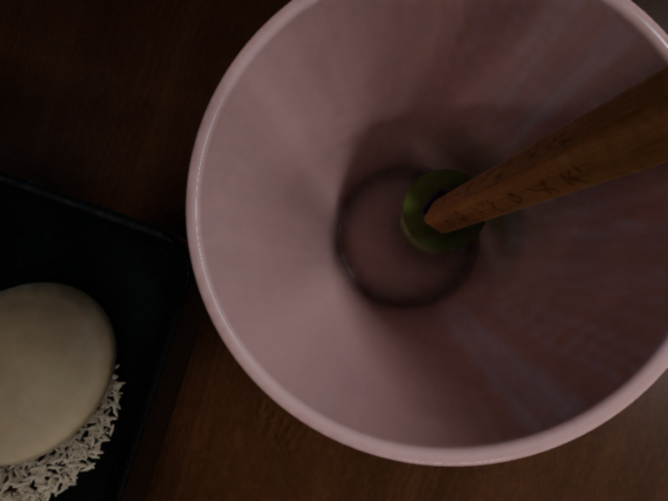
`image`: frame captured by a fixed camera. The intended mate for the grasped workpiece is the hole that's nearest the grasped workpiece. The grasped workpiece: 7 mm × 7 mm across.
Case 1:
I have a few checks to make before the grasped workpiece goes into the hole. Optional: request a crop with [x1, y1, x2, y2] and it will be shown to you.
[390, 160, 510, 280]
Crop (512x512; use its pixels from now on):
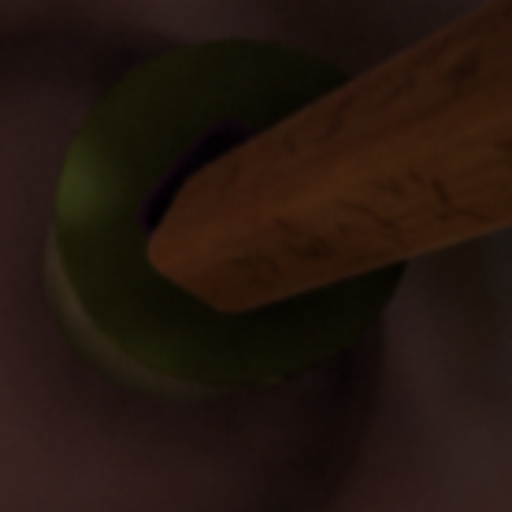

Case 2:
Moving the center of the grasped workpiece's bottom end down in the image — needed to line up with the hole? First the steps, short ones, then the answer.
Lower end at (212, 243), hole at (232, 210)
Gap along the axis ≈ 5.3 mm
Pushed straight in, it lands at (201, 254)
Its miss has a component of 43.0 px down in the image
Scale that way ≈ 15.79 px/mm
Offset = 43.0 / 15.79 = 2.7 mm
So: No

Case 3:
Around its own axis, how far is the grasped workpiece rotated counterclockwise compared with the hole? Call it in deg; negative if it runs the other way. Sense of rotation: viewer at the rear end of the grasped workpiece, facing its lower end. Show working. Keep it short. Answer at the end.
Across its lower end, its midline runs from (163, 212) to (261, 274)
Matched to the hole, that would run from (169, 204) to (255, 282)
So it's rolled about 10° counterclockwise
So: 10

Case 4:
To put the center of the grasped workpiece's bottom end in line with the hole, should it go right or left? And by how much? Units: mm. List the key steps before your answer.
Lower end at (212, 243), hole at (232, 210)
Gap along the axis ≈ 5.3 mm
Pushed straight in, it lands at (201, 254)
Its miss has a component of 31.1 px left
Scale that way ≈ 16.44 px/mm
Offset = 31.1 / 16.44 = 1.9 mm
So: Right, 1.9 mm

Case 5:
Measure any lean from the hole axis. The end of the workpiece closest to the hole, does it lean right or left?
It leans left.

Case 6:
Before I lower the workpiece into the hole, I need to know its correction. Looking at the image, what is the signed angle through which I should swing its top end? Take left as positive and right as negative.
15°

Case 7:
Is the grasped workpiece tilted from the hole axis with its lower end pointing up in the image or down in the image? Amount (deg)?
Down, 3°

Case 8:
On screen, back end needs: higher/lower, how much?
Lower, 3°

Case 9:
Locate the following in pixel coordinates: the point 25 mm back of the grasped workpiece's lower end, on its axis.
(443, 140)

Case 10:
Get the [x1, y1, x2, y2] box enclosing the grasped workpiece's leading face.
[134, 163, 289, 323]

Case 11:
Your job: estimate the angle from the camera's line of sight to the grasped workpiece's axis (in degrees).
25°

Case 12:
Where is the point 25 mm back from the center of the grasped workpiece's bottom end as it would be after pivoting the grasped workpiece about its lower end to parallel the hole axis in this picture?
(286, 169)

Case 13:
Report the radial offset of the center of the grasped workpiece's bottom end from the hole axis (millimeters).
3.3 mm
